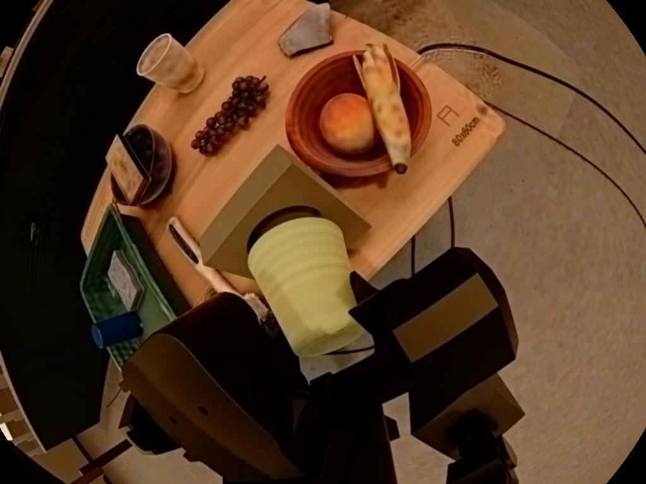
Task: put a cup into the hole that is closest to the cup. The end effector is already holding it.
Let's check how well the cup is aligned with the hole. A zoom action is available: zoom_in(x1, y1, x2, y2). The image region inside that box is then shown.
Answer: zoom_in(140, 90, 440, 390)
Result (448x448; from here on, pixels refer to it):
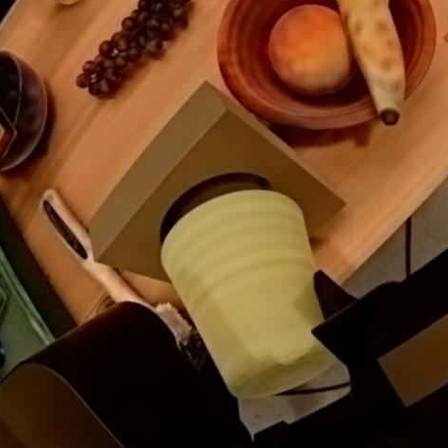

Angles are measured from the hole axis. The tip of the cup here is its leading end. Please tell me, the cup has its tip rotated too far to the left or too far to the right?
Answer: Too far to the right.

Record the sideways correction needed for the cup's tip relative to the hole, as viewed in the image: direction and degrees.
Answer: Left, 5°

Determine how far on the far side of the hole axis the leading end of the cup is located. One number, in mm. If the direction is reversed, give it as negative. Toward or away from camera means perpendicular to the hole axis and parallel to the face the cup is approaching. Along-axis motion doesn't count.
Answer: -20.6

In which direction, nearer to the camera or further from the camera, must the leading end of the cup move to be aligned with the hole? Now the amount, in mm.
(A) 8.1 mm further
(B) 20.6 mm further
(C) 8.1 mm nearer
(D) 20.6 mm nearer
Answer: B

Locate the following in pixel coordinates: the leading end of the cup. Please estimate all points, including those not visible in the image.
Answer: (234, 244)

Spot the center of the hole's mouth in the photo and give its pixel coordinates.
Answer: (222, 224)

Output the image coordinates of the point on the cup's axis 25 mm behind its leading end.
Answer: (249, 282)

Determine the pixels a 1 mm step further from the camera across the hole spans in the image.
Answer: 1.0

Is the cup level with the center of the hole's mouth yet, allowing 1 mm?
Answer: No

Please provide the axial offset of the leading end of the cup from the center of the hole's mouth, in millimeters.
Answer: 33.8 mm

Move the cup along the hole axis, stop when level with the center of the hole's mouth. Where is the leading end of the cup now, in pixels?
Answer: (214, 203)

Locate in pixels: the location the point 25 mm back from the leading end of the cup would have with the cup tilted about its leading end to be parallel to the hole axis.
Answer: (252, 280)
